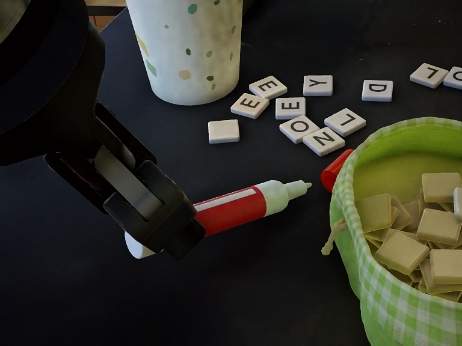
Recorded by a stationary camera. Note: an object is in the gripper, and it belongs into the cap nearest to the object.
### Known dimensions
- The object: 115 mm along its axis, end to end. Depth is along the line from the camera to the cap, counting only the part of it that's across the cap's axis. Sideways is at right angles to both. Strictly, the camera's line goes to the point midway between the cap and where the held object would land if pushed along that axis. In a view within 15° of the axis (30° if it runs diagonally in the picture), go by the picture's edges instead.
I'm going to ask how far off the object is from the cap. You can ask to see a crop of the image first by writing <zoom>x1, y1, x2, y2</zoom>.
<zoom>250, 150, 350, 250</zoom>
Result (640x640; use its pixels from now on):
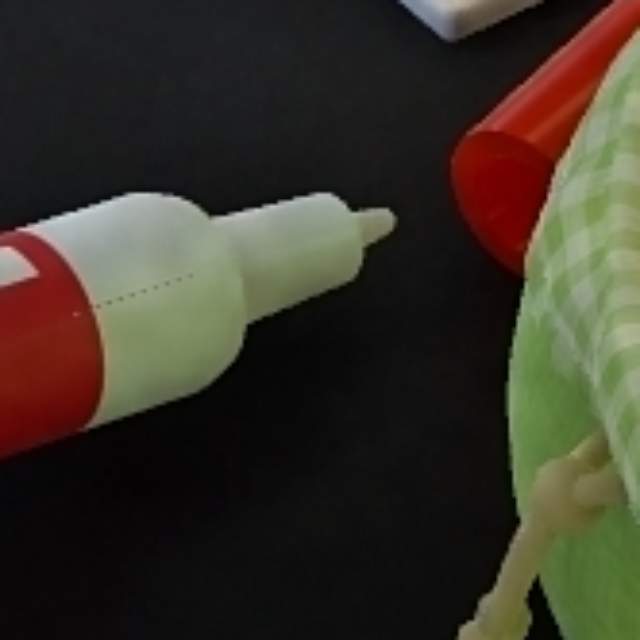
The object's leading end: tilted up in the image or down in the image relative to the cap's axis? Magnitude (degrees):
down, 16.2 degrees
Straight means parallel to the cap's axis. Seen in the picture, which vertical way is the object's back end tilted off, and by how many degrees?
Up, 16.2°
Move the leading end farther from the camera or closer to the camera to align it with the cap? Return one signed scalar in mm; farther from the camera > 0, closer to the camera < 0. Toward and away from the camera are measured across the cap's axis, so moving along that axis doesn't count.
-6.6
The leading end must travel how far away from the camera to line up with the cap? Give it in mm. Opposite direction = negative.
-6.6
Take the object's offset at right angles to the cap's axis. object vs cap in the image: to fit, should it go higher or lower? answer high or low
low
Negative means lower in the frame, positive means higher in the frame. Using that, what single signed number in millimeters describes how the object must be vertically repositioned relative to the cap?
-6.5 mm
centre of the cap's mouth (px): x=522, y=209
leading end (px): x=389, y=219
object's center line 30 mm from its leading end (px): x=116, y=308
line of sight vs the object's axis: 54.0 degrees
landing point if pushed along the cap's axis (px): x=441, y=178
